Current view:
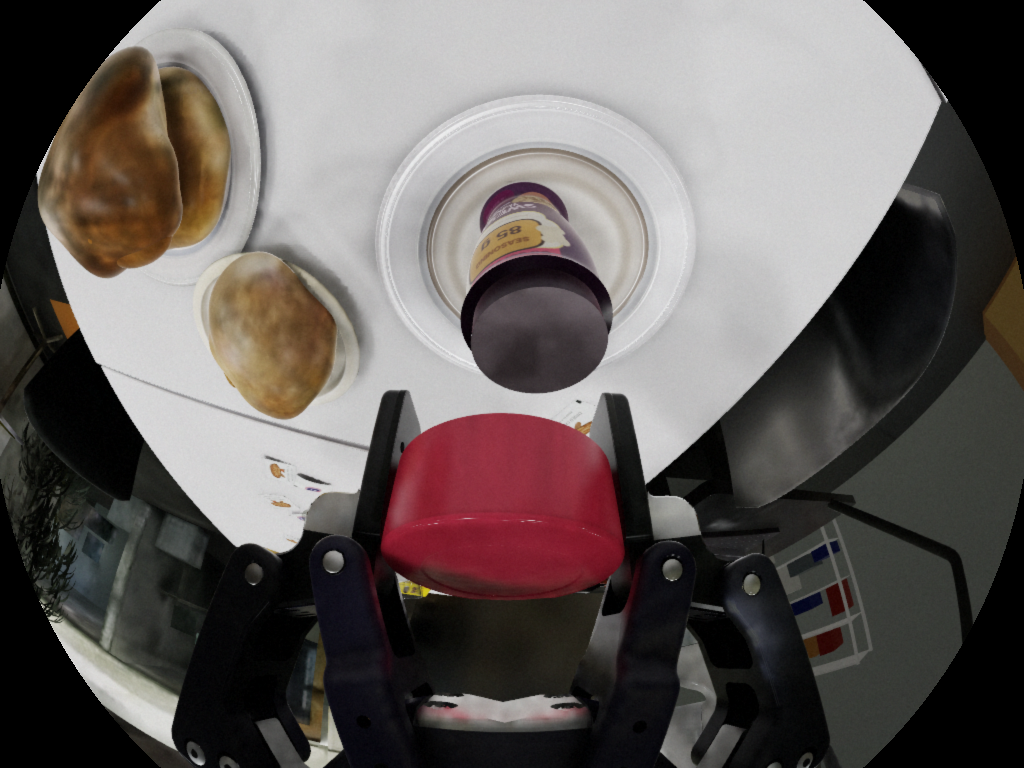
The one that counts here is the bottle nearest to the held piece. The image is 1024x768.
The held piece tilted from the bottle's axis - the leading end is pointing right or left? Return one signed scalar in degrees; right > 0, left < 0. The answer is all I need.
1
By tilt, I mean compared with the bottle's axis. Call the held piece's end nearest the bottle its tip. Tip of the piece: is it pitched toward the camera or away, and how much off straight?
Away, 5°
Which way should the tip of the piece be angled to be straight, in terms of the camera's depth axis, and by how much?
Toward the camera, 5°
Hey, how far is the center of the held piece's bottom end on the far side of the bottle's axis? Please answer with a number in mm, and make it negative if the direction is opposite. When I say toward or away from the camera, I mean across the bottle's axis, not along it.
5
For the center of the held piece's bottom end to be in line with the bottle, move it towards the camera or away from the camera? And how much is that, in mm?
Towards, 5 mm
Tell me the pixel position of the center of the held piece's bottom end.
[504, 486]
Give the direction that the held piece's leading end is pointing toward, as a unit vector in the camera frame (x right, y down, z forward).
[0.01, -0.65, 0.76]
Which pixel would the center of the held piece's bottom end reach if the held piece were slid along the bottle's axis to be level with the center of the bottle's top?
[503, 359]
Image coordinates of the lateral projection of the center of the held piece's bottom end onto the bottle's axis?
[553, 474]
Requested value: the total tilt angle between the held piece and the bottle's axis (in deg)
6 degrees
